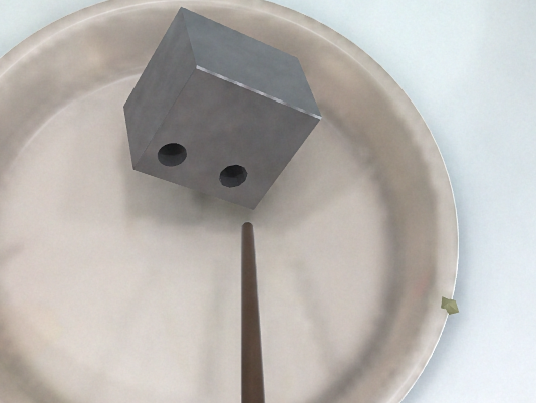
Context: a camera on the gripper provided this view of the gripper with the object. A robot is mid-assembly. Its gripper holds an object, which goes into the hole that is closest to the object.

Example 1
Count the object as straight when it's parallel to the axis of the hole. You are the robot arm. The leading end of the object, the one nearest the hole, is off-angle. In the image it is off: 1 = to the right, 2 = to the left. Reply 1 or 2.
1
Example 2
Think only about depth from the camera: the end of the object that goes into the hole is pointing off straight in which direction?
Away from the camera
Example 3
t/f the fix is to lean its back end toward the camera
false
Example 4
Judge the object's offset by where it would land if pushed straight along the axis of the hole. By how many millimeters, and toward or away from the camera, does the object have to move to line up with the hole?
1.8 mm toward the camera.
